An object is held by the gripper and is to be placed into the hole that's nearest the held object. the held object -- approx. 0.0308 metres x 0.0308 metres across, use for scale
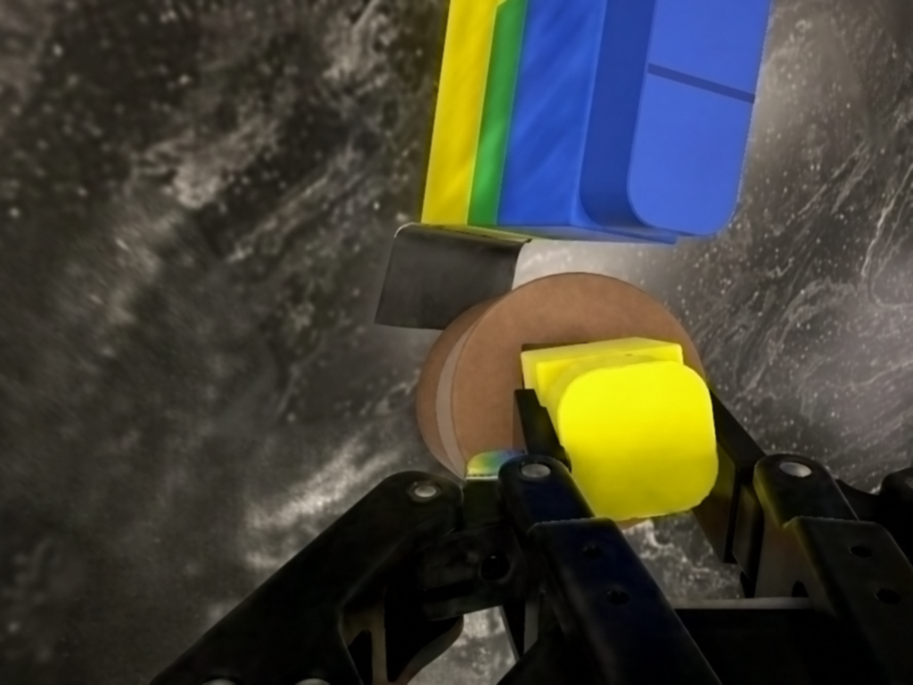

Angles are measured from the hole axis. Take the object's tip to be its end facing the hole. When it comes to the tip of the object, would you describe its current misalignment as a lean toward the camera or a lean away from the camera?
Away

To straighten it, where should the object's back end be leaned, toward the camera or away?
It should be leaned away from the camera.

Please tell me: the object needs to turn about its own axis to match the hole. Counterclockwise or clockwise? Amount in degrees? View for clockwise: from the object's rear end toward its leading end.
clockwise, 6°

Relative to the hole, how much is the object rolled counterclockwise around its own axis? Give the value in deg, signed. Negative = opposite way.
+6

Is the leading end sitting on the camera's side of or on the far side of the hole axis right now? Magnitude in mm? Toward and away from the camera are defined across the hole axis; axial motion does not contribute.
camera's side, 0.3 mm

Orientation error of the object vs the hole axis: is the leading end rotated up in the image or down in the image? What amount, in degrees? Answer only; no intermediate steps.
up, 8°

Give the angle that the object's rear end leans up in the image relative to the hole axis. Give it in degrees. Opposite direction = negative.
-8

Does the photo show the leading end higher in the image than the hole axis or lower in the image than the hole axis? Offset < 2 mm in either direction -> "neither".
neither

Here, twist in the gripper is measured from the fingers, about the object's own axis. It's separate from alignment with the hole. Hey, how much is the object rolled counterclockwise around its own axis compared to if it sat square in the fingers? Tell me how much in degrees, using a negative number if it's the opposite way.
+7

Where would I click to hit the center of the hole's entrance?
(582, 402)

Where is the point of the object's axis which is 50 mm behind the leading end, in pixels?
(631, 436)

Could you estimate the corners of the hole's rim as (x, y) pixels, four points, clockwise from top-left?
(521, 343), (637, 341), (643, 460), (525, 464)

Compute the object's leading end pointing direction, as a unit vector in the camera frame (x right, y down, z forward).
[0.00, -0.05, 1.00]

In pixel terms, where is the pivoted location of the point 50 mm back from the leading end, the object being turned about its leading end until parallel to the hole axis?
(657, 396)

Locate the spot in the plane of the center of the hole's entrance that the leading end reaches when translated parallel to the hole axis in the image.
(581, 403)

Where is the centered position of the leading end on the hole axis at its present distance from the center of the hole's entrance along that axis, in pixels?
(587, 401)
